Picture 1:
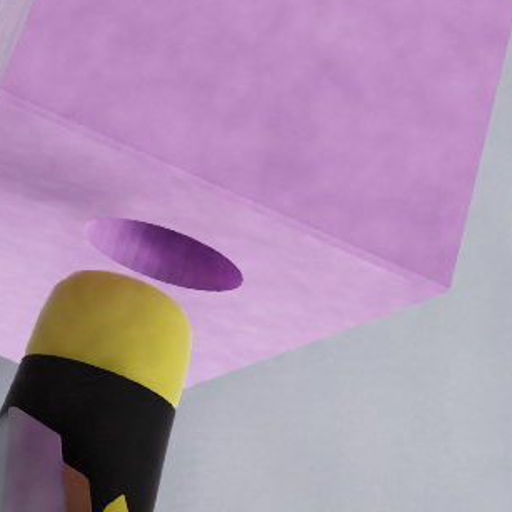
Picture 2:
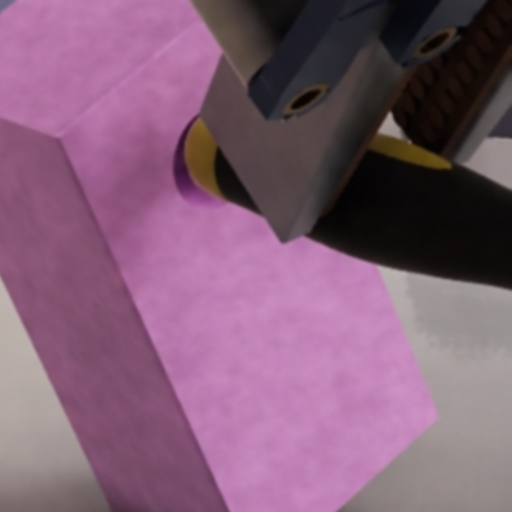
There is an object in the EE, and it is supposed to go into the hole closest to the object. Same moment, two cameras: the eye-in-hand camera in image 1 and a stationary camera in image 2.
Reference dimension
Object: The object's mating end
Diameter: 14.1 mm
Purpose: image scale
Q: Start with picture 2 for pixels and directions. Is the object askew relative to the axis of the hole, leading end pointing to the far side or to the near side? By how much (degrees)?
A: 0 degrees
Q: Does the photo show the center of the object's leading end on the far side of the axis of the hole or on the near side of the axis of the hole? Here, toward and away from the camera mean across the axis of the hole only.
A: Near side
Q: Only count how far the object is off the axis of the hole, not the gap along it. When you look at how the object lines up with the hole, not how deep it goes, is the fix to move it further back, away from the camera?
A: Yes
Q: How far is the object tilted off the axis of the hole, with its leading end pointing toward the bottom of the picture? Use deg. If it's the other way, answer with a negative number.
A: 1
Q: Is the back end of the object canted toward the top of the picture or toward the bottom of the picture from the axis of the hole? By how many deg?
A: Up, 1 degree
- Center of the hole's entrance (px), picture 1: [162, 255]
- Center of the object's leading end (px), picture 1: [130, 285]
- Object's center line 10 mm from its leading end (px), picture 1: [95, 394]
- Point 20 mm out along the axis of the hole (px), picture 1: [93, 464]
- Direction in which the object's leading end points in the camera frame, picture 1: [0.33, -0.85, 0.41]
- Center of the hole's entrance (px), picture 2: [215, 157]
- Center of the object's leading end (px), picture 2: [208, 143]
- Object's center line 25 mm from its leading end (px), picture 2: [328, 182]
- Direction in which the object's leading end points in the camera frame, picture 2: [-0.60, -0.18, 0.78]
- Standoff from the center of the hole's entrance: 0.59 cm
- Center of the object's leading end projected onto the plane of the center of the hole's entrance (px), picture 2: [181, 134]
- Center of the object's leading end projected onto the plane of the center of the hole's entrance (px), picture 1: [151, 224]
